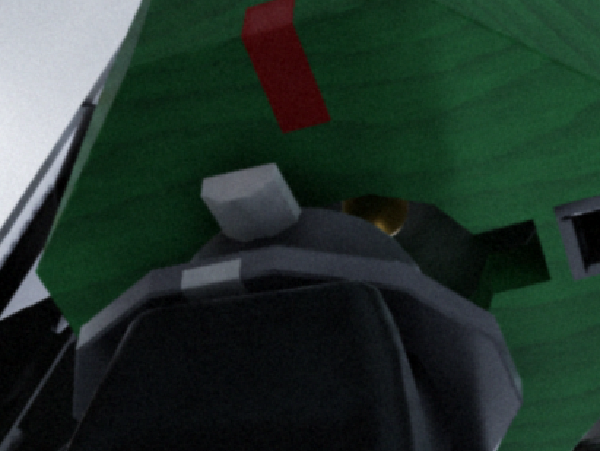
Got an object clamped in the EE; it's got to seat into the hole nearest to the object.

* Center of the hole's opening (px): [377, 292]
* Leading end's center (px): [307, 275]
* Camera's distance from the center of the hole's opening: 12.6 cm
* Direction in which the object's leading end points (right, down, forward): [-0.03, -0.74, 0.67]
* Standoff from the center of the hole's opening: 4.8 mm
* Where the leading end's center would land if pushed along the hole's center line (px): [309, 246]
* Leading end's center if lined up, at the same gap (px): [377, 322]
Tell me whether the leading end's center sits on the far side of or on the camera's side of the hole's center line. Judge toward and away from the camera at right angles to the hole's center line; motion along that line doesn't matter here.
Camera's side
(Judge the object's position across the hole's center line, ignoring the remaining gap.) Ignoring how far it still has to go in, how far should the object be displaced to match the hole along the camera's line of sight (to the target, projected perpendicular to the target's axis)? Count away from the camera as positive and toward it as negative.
+6.0 mm
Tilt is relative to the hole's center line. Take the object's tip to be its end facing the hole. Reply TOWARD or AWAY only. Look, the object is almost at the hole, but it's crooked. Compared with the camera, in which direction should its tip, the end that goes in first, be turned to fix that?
AWAY
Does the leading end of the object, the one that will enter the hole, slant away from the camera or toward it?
toward
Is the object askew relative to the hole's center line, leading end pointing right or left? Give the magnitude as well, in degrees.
Right, 0.2°
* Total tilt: 12.4°
